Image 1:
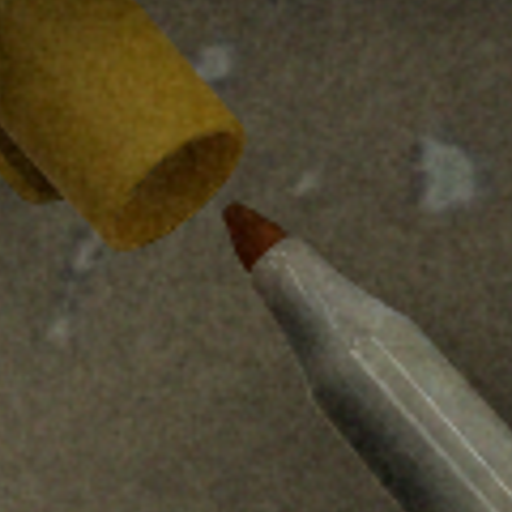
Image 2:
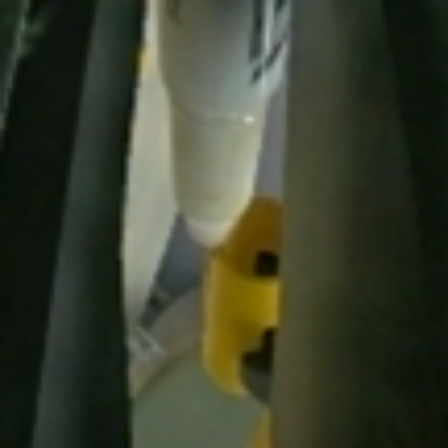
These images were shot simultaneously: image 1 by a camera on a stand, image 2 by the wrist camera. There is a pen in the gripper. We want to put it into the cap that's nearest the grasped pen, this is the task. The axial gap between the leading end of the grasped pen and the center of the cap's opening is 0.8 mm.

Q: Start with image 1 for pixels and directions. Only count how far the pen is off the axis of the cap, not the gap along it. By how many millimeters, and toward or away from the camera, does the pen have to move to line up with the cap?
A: 6 mm toward the camera.

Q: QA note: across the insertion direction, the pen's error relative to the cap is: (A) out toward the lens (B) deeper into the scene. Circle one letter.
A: B

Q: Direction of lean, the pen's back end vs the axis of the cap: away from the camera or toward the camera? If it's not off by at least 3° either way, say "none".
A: none
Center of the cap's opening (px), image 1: [177, 189]
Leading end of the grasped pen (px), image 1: [228, 206]
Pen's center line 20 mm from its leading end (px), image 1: [432, 443]
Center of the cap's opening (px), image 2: [264, 238]
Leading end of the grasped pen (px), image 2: [208, 245]
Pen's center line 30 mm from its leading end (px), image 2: [217, 91]
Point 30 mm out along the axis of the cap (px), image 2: [288, 85]
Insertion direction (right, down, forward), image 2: [0.01, 0.45, 0.89]
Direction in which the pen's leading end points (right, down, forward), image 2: [0.00, 0.46, 0.89]
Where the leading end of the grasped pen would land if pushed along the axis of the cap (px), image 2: [208, 249]
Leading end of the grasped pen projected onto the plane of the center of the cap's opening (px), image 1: [220, 197]
